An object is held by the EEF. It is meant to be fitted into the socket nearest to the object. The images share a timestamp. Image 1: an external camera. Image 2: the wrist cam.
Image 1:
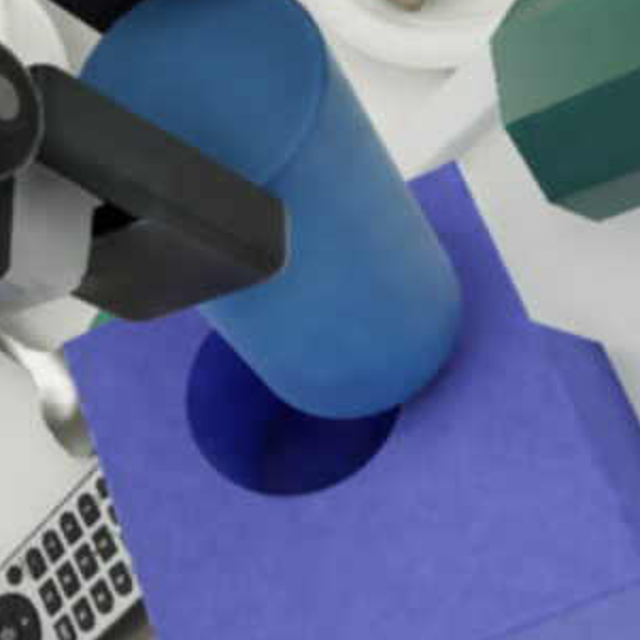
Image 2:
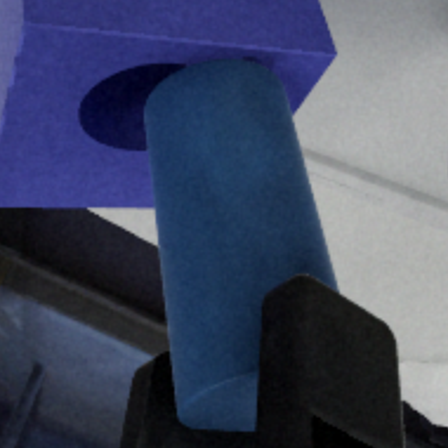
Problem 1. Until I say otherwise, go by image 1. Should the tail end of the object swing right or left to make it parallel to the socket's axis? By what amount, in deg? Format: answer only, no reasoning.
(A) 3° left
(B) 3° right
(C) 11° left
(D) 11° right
B
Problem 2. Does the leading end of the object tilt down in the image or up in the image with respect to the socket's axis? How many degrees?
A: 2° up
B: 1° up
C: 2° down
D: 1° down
C
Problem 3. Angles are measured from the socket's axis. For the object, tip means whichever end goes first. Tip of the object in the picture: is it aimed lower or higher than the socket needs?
lower
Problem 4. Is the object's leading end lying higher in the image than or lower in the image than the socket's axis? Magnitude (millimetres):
higher, 8.3 mm
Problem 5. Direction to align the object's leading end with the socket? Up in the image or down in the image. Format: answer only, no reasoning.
down
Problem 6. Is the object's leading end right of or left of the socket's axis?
right
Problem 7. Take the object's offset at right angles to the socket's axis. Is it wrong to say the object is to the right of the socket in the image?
No
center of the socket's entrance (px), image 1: (292, 388)
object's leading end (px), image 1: (354, 318)
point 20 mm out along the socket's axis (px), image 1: (251, 335)
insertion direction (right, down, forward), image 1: [0.36, 0.32, 0.87]
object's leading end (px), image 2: (215, 105)
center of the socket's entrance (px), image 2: (154, 110)
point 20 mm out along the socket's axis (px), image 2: (167, 195)
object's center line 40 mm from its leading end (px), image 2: (250, 285)
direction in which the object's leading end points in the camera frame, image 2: [-0.16, -0.77, 0.62]
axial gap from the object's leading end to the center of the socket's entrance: 1.6 mm
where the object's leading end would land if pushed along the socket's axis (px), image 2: (213, 99)
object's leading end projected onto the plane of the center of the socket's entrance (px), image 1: (356, 322)
